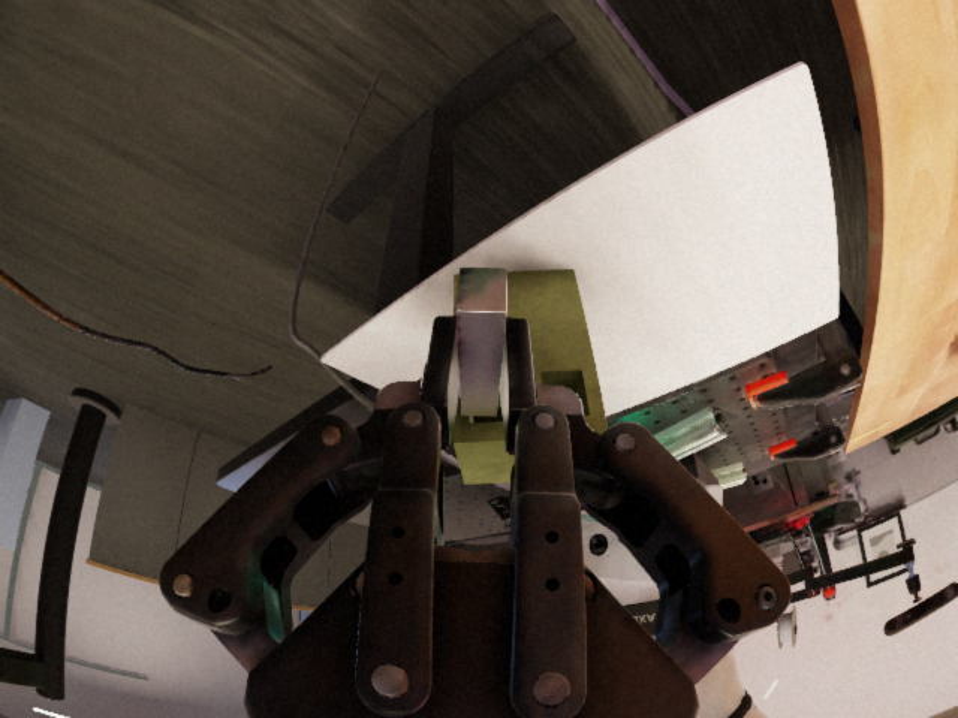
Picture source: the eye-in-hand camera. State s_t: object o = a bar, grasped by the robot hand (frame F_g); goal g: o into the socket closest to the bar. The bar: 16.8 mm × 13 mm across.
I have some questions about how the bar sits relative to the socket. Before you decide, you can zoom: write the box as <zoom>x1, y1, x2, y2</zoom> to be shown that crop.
<zoom>440, 270, 620, 450</zoom>
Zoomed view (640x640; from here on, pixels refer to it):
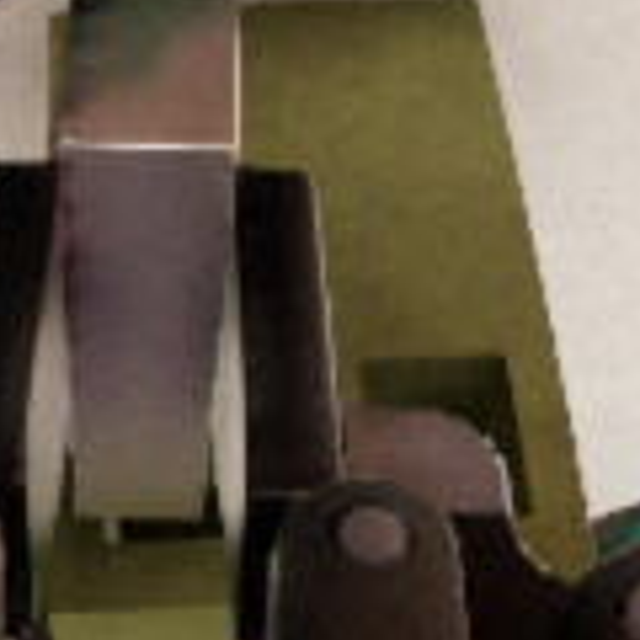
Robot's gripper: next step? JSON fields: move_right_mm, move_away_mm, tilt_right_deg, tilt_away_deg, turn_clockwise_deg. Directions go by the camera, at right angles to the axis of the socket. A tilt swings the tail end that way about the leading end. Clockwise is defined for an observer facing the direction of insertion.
{"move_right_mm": 4.2, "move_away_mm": 1.2, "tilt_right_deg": -3, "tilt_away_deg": -1, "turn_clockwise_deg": -4}
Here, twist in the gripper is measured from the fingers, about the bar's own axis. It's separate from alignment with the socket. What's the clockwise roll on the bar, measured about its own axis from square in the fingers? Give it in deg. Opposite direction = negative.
0.9
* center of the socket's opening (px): [180, 452]
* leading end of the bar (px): [141, 450]
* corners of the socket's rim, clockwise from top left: [101, 374], [252, 366], [265, 535], [104, 543]
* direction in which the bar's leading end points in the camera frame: [-0.01, 0.56, 0.83]
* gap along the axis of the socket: 3.5 mm
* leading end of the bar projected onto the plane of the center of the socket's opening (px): [142, 465]
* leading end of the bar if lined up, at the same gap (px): [179, 436]
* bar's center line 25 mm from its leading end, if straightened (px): [128, 320]
